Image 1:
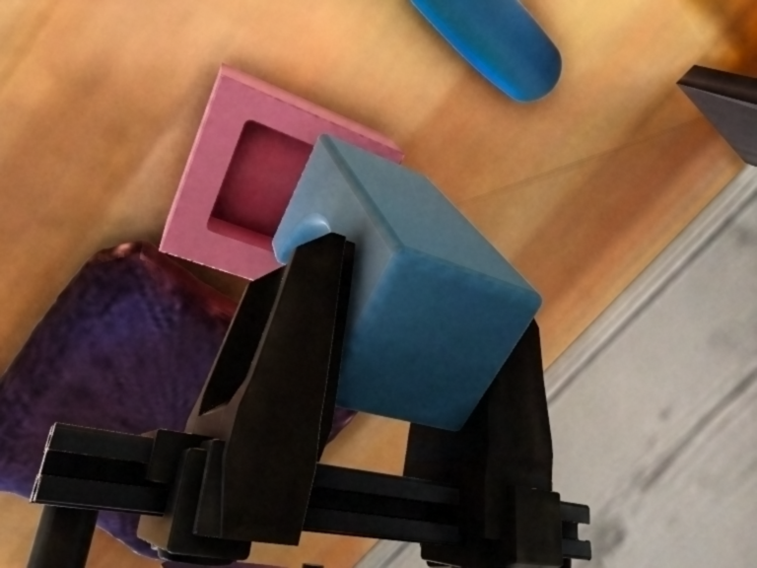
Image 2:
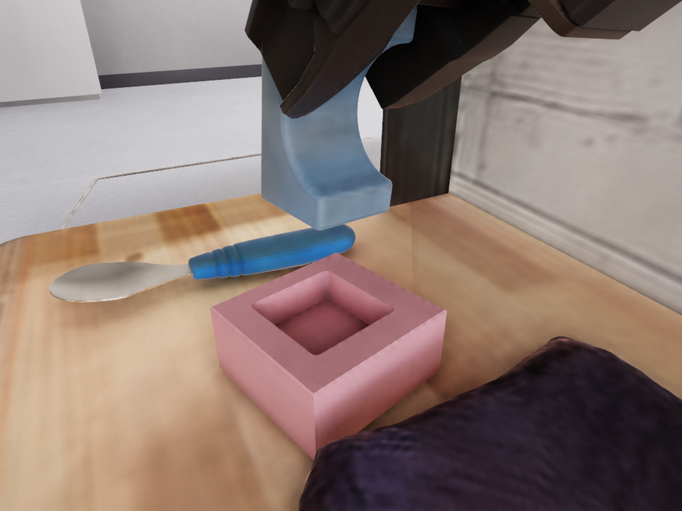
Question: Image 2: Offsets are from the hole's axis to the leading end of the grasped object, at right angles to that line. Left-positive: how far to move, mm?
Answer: 1.7 mm

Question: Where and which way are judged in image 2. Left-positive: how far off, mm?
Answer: -1.7 mm

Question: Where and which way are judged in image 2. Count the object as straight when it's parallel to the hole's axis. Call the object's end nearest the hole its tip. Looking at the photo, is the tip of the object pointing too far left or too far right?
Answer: It's pointing too far left.

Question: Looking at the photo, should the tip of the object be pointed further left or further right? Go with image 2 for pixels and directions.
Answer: It should be pointed further right.

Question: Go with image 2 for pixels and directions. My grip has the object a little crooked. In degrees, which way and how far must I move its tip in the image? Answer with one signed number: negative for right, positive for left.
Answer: -5°

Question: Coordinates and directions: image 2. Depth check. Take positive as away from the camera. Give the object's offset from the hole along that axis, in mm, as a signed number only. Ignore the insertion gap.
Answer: +15.3
